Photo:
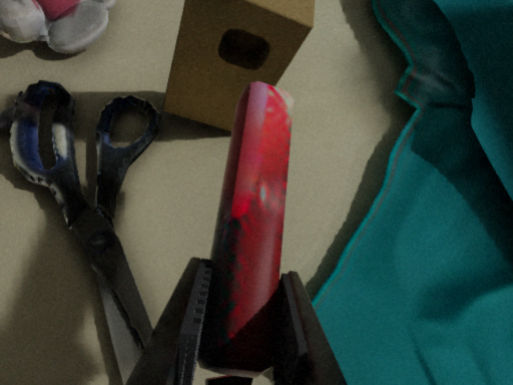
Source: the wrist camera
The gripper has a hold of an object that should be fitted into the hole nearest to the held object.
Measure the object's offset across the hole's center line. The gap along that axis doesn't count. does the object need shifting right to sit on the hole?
no

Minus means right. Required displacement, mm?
12.6 mm

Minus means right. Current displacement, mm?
-12.6 mm

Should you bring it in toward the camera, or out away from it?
Out away from it

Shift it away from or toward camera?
Away

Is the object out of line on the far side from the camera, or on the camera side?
On the camera side, 6.4 mm.
